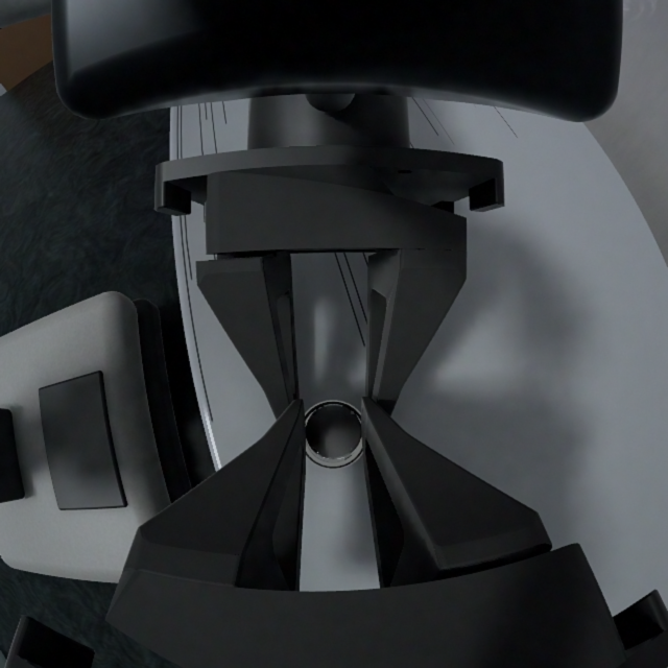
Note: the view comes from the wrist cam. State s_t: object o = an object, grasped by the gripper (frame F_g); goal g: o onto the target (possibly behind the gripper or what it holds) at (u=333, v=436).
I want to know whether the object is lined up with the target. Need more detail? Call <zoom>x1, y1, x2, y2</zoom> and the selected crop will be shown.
<zoom>280, 360, 420, 500</zoom>
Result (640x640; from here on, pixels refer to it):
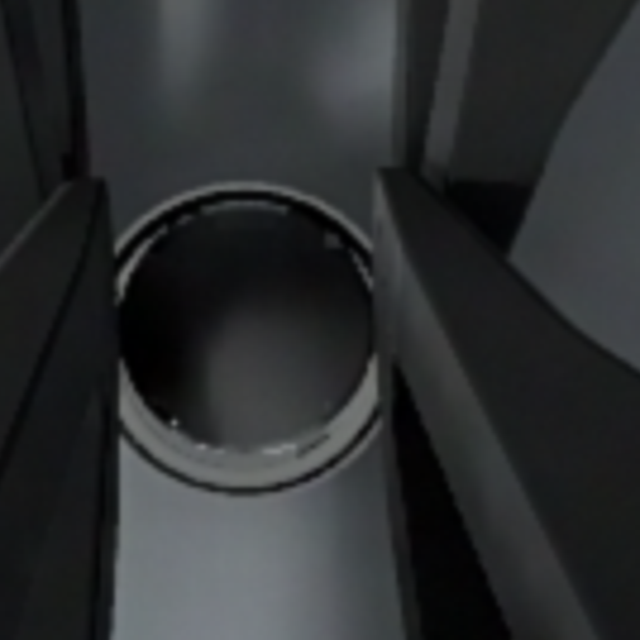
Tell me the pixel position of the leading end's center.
x=246, y=330
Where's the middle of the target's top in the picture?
x=244, y=347
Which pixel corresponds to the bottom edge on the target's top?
x=244, y=489
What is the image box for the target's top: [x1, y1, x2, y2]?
[99, 204, 389, 488]
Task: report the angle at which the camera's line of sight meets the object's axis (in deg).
8°
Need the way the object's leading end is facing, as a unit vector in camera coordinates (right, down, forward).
[0.00, 0.43, 0.90]
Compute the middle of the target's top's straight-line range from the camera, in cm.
13.5 cm
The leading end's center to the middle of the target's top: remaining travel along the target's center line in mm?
Can't tell exactly when looking along the axis: about 6 to 21 mm. A look from the side would settle it.
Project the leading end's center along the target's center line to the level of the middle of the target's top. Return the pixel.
x=244, y=321
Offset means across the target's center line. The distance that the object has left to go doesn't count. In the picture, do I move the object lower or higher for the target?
Move it lower in the picture.
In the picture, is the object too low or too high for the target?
It's too high in the picture.
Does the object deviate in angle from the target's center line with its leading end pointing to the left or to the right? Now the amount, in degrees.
Hard to tell from this view: probably between 11° left and 19° right. A closer look or another angle would help.
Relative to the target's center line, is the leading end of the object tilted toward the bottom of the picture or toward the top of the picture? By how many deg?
Hard to tell from this view: probably between 6° down and 37° down. A closer look or another angle would help.
